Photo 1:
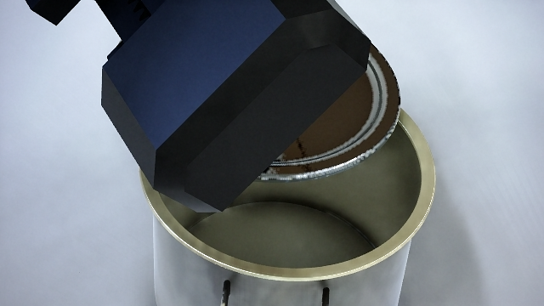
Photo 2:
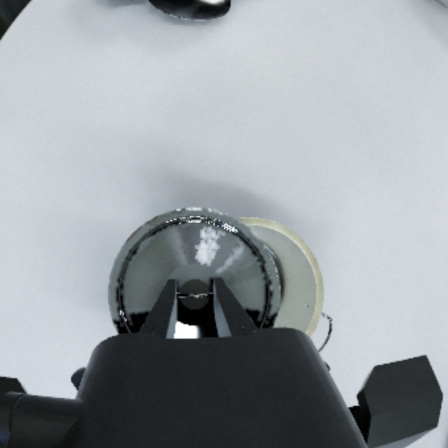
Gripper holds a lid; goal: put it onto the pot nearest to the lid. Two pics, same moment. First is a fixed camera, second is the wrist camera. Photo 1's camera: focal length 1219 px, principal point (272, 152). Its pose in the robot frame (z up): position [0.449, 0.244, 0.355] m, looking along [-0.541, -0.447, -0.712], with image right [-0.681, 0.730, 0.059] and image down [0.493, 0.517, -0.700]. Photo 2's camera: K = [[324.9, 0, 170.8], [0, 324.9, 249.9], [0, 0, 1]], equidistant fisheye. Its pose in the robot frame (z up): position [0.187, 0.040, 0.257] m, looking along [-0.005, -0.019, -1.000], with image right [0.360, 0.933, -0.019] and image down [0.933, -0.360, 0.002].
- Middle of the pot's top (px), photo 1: (287, 161)
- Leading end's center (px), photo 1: (256, 83)
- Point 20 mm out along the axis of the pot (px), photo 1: (292, 117)
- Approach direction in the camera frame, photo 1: [-0.06, 0.70, 0.71]
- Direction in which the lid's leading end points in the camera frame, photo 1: [-0.13, 0.74, 0.66]
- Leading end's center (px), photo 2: (194, 294)
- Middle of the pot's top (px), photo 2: (250, 299)
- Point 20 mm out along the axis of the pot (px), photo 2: (258, 305)
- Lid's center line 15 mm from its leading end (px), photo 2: (195, 295)
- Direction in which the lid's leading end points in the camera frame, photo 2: [0.05, 0.09, 0.99]
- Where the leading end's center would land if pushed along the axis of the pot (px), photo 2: (194, 293)
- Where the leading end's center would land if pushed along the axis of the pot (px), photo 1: (255, 93)
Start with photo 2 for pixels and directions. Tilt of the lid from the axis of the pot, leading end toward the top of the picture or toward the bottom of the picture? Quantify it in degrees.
5.4° down
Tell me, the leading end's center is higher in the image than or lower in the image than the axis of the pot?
Higher
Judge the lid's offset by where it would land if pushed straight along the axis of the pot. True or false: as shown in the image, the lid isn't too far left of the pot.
False
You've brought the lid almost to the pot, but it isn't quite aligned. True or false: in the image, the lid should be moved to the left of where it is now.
False
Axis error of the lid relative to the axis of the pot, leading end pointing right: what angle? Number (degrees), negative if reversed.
1.7
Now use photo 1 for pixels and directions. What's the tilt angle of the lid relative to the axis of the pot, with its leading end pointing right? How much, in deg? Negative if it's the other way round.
-3.8
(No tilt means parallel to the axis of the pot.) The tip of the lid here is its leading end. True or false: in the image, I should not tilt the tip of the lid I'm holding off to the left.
True
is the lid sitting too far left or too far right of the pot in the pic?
too far left
